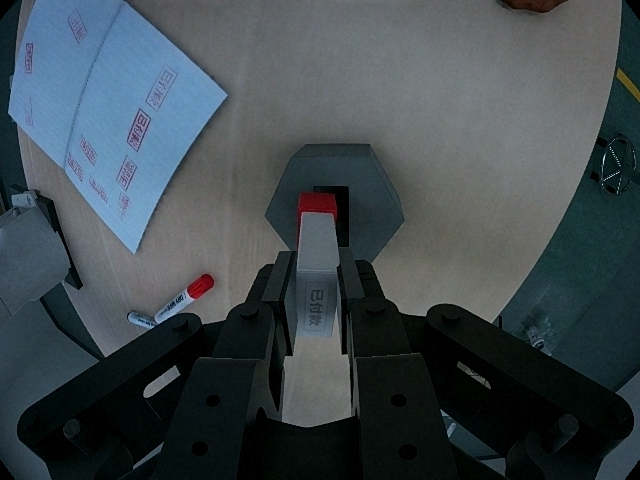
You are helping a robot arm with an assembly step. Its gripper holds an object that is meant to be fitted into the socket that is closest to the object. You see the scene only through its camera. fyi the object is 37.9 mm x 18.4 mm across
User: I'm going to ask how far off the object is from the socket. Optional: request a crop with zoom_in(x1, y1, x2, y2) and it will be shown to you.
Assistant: zoom_in(210, 130, 420, 340)
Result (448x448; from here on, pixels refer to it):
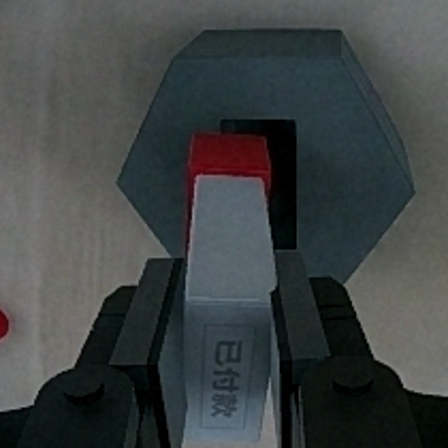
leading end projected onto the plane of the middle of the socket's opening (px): (228, 190)
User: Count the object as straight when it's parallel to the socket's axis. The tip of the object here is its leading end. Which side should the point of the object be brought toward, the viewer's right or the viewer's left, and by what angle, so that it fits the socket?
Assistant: The viewer's right, 10°
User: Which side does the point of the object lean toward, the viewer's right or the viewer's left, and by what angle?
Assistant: The viewer's left, 10°
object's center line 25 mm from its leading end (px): (225, 250)
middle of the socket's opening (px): (260, 187)
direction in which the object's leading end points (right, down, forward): [-0.02, -0.51, 0.86]
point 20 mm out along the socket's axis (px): (249, 224)
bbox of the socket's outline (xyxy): [220, 118, 296, 250]
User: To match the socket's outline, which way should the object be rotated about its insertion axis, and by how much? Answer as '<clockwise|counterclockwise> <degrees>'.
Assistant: counterclockwise 7
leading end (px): (224, 200)
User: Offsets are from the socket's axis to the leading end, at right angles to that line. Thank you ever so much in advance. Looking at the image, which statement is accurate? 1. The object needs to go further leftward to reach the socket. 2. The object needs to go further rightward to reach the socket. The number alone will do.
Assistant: 2
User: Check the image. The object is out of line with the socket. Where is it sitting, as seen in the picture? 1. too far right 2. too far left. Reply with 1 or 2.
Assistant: 2
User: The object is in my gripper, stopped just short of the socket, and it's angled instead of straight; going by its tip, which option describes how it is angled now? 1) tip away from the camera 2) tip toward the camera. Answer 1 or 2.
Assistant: 1
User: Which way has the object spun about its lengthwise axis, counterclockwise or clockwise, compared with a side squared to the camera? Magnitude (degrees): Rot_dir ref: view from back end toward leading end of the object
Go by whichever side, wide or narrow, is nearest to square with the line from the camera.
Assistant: 4 deg clockwise
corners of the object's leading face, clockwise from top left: (192, 131), (265, 135), (253, 261), (188, 258)
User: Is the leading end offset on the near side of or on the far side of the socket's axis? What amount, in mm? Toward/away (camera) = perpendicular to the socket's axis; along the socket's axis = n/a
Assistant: 4.0 mm to the far side
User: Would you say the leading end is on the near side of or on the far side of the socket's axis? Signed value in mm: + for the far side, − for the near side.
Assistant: +4.0
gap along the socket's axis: 5.8 mm
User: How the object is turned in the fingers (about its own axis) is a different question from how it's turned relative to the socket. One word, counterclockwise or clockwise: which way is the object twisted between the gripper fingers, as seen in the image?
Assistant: clockwise
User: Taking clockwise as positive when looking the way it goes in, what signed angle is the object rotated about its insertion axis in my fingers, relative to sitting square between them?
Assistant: 7°
